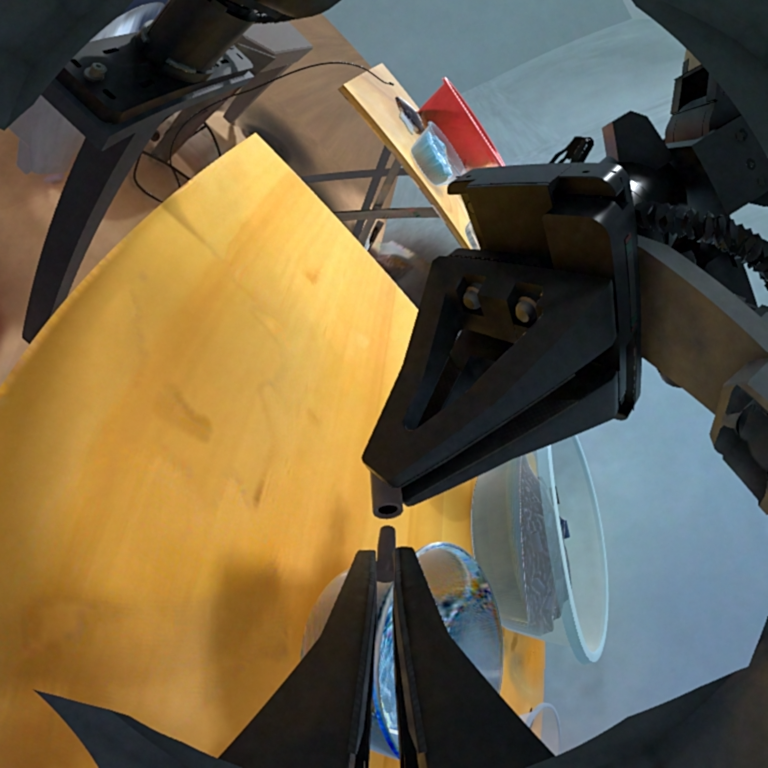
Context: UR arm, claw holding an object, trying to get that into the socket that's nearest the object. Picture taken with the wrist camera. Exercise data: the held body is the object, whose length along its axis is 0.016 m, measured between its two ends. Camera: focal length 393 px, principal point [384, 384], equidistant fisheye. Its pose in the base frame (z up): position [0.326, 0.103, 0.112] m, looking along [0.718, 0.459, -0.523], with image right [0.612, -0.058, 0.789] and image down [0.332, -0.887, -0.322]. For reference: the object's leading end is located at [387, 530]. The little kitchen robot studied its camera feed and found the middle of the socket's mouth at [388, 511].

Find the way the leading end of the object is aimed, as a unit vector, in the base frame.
[0.50, 0.83, -0.25]
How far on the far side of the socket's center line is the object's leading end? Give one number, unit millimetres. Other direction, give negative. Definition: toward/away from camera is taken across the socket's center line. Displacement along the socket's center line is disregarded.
7.3
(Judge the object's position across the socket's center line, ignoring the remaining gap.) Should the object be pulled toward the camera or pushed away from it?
pulled
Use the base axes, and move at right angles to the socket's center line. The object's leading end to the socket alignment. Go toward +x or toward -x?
-x
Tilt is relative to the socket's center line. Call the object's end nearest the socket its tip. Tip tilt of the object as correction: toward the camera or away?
As correction, the tip should be tilted 9° toward the camera.
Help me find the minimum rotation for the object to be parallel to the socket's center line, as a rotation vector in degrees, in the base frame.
[1, 3, 11]
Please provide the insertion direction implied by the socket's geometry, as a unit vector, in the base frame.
[0.32, 0.91, -0.25]
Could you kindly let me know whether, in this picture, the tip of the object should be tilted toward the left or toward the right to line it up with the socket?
The tip should be tilted toward the left.
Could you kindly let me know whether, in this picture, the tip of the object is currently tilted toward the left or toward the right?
The tip is tilted toward the right.
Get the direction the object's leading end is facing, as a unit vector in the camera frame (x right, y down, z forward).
[0.06, -0.49, 0.87]
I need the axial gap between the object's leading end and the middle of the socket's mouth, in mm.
1.8
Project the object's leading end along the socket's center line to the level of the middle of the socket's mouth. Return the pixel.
[387, 524]
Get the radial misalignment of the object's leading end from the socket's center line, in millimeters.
7.3
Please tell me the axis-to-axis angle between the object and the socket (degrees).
11
